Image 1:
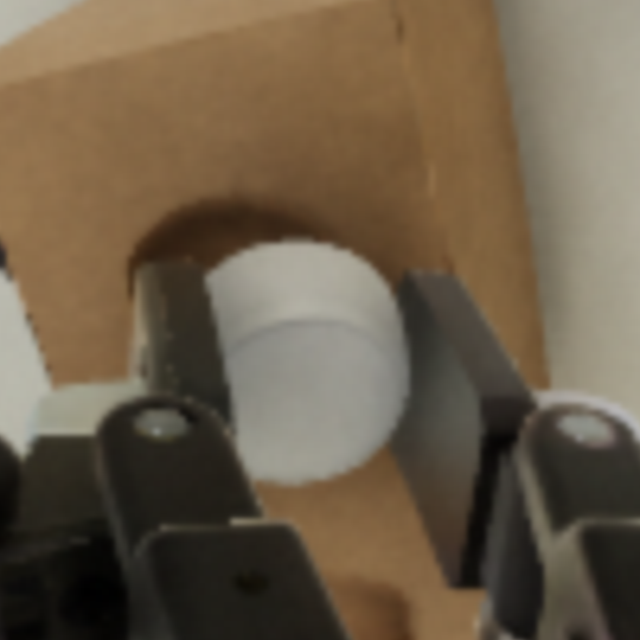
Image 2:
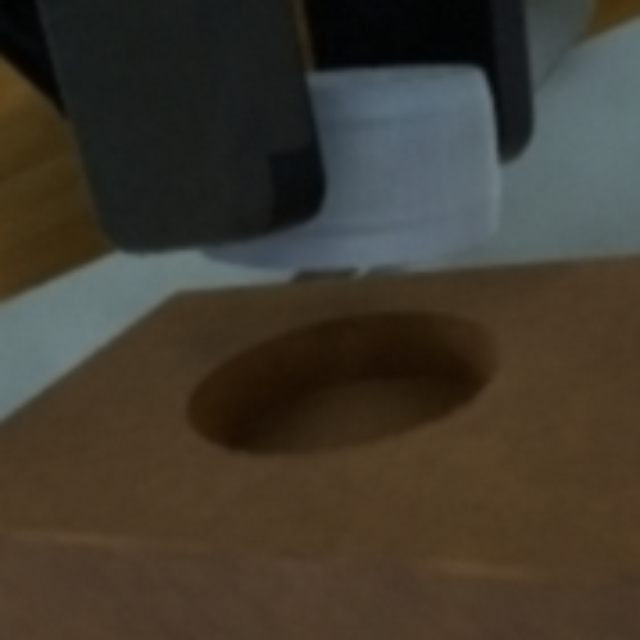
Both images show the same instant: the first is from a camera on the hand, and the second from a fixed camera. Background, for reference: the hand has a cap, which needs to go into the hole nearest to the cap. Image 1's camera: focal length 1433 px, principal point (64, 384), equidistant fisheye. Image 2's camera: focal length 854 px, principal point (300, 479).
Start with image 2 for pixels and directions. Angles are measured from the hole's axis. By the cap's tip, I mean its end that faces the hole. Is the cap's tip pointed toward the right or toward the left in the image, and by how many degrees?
Toward the left, 8°
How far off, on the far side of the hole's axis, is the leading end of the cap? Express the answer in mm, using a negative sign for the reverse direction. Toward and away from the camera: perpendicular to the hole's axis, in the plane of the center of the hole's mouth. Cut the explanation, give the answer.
+5.5
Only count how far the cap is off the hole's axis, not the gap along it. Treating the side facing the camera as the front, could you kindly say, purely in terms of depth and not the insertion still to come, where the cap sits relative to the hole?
Behind it
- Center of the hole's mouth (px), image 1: (237, 300)
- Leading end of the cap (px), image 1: (287, 338)
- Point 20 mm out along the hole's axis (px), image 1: (236, 381)
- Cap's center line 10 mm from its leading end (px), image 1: (298, 387)
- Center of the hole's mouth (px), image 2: (340, 373)
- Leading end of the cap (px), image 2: (344, 231)
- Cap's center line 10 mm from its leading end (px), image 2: (338, 115)
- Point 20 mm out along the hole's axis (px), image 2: (294, 156)
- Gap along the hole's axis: 11.6 mm
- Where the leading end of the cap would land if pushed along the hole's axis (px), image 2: (365, 345)
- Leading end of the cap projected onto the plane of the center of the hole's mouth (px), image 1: (284, 293)
